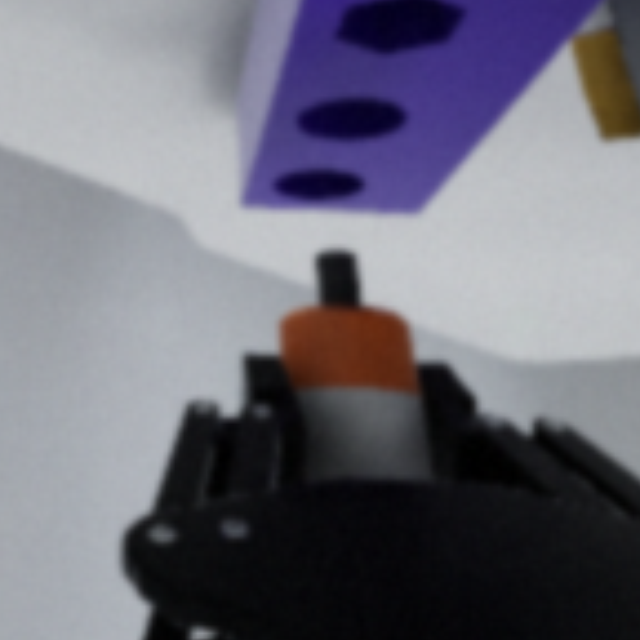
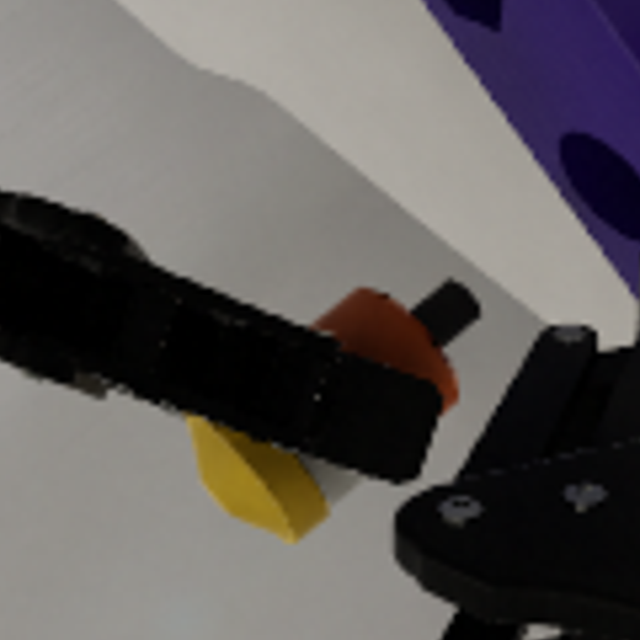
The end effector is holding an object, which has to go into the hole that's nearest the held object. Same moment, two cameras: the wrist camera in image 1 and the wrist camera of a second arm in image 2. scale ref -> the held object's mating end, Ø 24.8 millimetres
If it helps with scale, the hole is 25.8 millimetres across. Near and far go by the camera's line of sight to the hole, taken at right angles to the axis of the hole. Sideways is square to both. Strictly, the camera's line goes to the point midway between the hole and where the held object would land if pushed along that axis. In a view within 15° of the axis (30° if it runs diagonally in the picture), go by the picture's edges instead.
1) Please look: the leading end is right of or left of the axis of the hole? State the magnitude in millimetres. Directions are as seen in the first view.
6.9 mm left
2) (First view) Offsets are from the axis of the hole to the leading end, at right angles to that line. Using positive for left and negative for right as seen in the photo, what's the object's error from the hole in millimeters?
+6.9 mm
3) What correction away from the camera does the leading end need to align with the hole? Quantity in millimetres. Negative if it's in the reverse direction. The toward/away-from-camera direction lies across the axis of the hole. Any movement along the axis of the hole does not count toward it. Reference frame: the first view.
+1.9
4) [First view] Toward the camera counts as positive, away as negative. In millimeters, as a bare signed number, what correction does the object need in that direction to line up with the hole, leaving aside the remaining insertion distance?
-1.9
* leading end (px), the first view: (335, 254)
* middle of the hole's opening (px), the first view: (350, 120)
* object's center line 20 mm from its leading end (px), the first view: (346, 353)
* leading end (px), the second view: (465, 296)
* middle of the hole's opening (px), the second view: (609, 188)
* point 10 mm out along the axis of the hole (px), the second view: (571, 222)
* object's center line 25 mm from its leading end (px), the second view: (359, 384)
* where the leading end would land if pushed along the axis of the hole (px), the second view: (590, 189)
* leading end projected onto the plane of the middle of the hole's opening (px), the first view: (321, 118)
